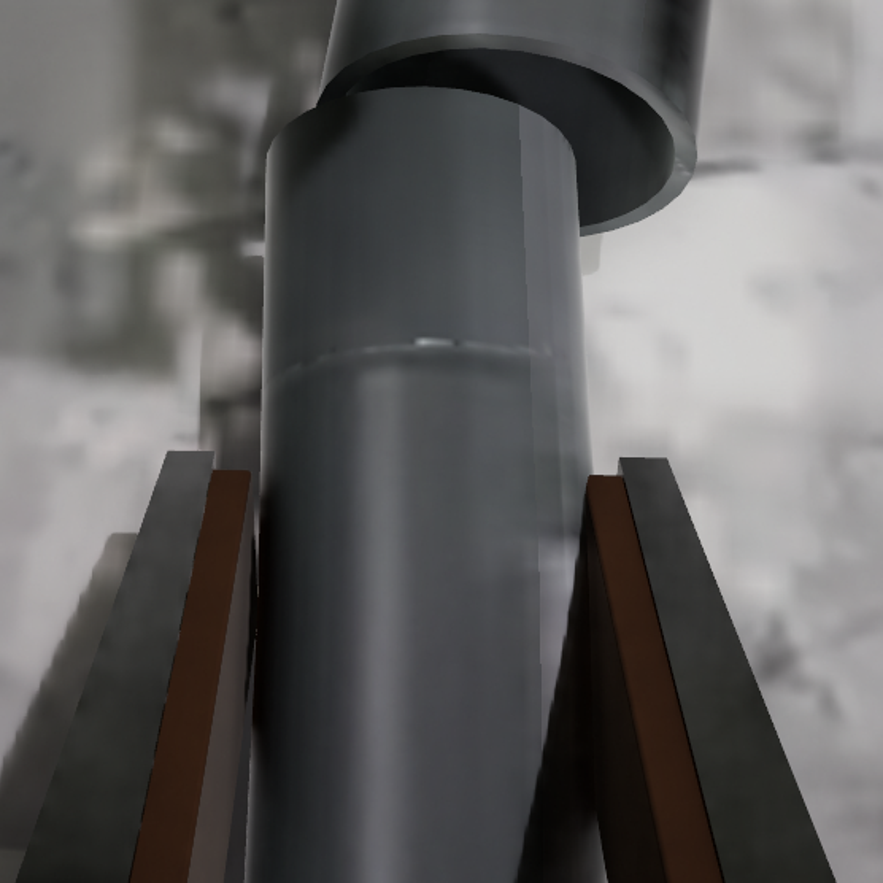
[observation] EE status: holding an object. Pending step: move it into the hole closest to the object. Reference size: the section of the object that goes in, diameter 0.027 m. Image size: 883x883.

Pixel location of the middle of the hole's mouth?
(502, 145)
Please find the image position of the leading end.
(420, 171)
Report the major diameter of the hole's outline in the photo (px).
339
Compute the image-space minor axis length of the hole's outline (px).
178
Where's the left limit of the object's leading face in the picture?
(265, 167)
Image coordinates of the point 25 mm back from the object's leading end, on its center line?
(416, 443)
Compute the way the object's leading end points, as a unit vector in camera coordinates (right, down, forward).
[0.03, -0.95, 0.31]
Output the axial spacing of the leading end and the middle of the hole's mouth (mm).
3
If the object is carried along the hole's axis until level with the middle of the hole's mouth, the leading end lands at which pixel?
(424, 143)
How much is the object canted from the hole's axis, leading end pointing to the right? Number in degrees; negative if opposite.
-8
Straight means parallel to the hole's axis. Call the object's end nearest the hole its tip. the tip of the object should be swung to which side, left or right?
right
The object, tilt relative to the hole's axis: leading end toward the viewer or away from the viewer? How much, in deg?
1° away
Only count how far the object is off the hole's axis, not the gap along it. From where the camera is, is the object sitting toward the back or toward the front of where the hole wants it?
back
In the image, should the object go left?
No
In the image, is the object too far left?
Yes
